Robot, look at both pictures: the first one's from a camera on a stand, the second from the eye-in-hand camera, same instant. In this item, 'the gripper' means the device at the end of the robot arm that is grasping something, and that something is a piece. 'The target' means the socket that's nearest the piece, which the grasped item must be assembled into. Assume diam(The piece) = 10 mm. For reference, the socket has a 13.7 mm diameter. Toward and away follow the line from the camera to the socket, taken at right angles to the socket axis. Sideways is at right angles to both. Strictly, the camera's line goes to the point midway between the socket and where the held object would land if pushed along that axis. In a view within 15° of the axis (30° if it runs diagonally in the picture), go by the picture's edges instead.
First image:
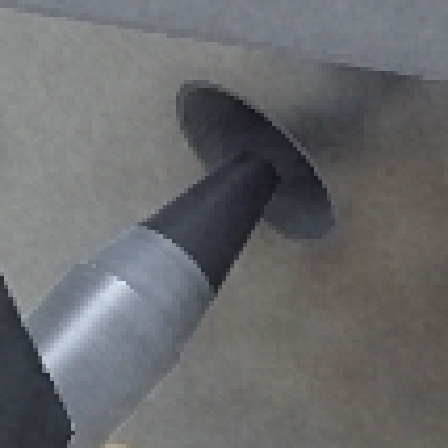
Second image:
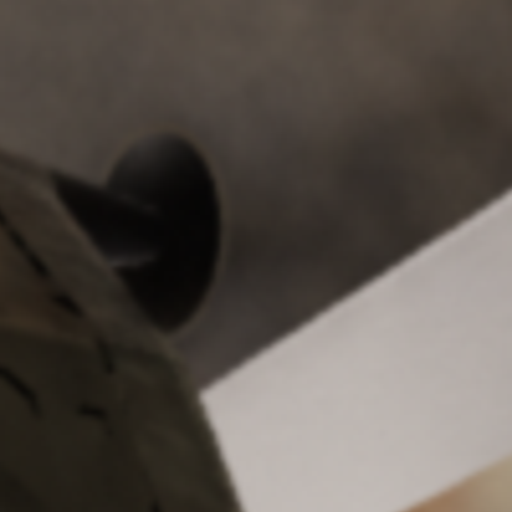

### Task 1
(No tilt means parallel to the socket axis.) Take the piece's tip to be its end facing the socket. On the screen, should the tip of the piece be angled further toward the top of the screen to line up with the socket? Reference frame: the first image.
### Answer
No

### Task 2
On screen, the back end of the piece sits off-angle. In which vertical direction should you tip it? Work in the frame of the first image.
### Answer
Up

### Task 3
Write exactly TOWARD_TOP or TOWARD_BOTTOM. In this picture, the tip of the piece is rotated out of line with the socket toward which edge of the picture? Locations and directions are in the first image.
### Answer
TOWARD_TOP
